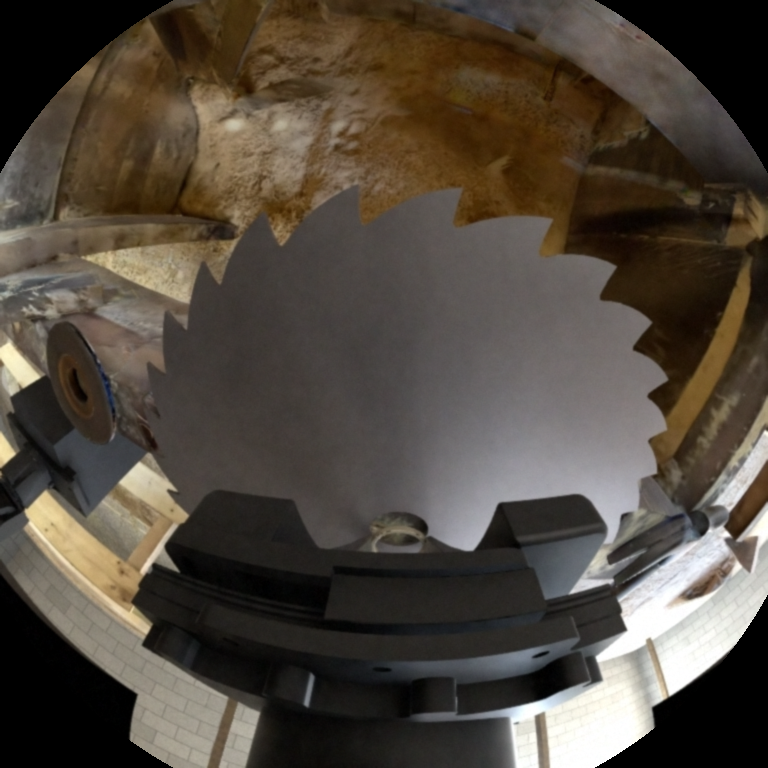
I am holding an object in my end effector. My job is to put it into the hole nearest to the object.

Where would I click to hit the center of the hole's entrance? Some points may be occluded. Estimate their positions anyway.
[399, 530]
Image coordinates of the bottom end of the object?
[398, 544]
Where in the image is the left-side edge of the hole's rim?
[369, 528]
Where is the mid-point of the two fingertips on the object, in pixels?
[397, 542]
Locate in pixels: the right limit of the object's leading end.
[427, 544]
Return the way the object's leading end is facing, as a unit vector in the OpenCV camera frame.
[0.06, -0.35, 0.94]
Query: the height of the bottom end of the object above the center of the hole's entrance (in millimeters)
2.5
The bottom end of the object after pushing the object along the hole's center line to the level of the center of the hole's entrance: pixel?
[399, 540]
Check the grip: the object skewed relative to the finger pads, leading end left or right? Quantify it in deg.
Can't tell exactly from this view: probably between 17 degrees left and 20 degrees right. A closer look or another angle would help.
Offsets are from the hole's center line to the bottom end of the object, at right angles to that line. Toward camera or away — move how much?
9.3 mm toward the camera.
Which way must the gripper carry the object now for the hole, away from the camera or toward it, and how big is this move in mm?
Toward the camera, 9.3 mm.
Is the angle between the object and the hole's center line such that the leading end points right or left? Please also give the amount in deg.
1 degree left
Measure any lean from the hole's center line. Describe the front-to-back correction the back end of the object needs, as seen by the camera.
Leaning away from the camera
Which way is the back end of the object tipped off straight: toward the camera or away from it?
The back end is tipped toward the camera.
